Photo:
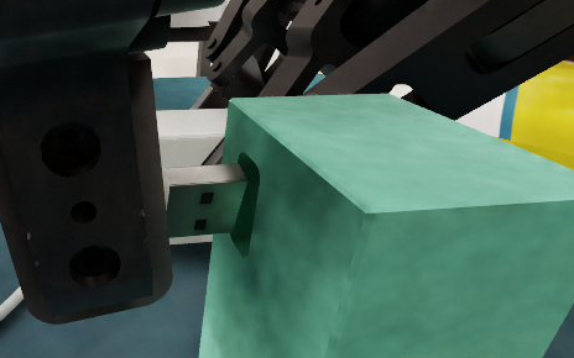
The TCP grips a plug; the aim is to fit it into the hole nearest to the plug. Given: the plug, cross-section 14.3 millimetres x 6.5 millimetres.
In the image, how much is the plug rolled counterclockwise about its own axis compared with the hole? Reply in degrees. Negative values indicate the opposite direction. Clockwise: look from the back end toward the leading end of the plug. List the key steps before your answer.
Across its leading end, its midline runs from (230, 189) to (239, 208)
Matched to the hole, that would run from (229, 192) to (240, 205)
So it's rolled about 15° clockwise
Final answer: -15

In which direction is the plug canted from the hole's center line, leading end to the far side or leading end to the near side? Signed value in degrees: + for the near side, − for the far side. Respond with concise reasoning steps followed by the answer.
Leading end at (234, 198)
10 mm back along its center line: (174, 203)
If it were straight, that would be at (174, 202)
The difference has a component of 0.2 px to the near side
At about 1.5 px/mm, that's 0.2 / 1.5 = 0.1 mm
Its back end leans asin(0.1 / 10) = 1° that way, so its leading end points to the far side
Final answer: -1

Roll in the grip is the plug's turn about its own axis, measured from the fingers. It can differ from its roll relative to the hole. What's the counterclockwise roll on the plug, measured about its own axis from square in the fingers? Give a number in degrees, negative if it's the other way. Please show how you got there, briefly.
Across its leading end, its midline runs from (230, 189) to (239, 208)
Square in the fingers, that would run from (229, 192) to (240, 205)
So it's rolled about 16° clockwise
Final answer: -16

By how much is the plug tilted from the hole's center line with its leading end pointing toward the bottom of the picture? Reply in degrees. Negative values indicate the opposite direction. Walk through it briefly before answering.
Leading end at (234, 198)
10 mm back along its center line: (174, 203)
If it were straight, that would be at (174, 202)
The difference has a component of 1.2 px toward the bottom of the picture
At about 6.26 px/mm, that's 1.2 / 6.26 = 0.2 mm
Its back end leans asin(0.2 / 10) = 1° that way, so its leading end points toward the top of the picture
Final answer: -1

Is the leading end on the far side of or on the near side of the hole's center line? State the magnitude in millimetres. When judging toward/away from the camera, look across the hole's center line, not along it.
2.6 mm to the far side

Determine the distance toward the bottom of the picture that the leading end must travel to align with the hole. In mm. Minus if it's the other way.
1.1

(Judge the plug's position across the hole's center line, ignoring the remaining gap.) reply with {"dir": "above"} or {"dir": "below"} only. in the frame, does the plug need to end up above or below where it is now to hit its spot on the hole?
{"dir": "below"}

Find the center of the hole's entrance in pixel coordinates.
(243, 205)

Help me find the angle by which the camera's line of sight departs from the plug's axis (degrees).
68

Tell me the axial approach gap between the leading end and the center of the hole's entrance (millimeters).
0.3

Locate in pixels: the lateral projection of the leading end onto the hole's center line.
(241, 205)

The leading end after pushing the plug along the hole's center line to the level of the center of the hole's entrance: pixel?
(236, 198)
